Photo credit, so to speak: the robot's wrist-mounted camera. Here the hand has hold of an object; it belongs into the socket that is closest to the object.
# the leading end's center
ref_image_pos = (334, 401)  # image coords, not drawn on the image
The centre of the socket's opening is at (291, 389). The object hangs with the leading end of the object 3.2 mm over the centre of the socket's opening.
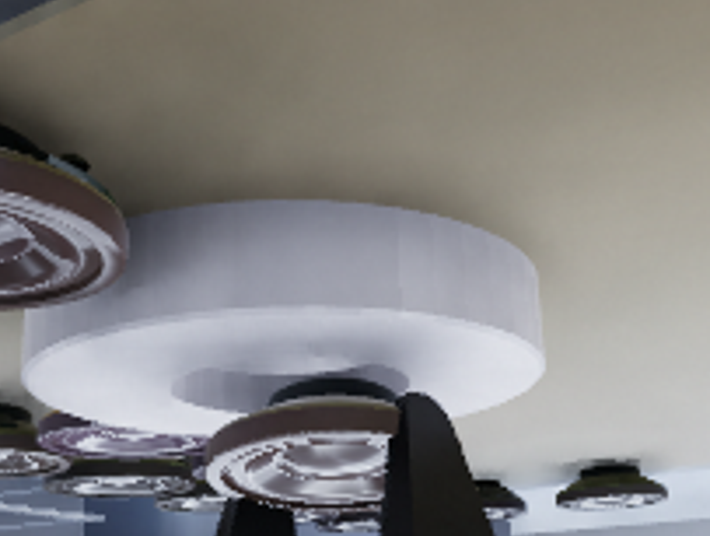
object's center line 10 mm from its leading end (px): (334, 473)
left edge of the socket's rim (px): (169, 392)
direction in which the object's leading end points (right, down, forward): [-0.04, -0.91, 0.42]
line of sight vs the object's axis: 68°
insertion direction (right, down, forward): [-0.05, -0.96, 0.26]
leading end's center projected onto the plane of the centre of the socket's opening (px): (333, 377)

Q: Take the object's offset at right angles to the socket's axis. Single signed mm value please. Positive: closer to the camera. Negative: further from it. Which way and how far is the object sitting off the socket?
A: 5.8

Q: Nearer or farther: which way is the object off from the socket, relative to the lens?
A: Nearer

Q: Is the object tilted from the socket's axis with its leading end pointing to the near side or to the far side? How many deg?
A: 9° to the far side

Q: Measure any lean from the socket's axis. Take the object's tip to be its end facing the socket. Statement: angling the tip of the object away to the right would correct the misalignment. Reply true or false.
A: false
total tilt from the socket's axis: 10°
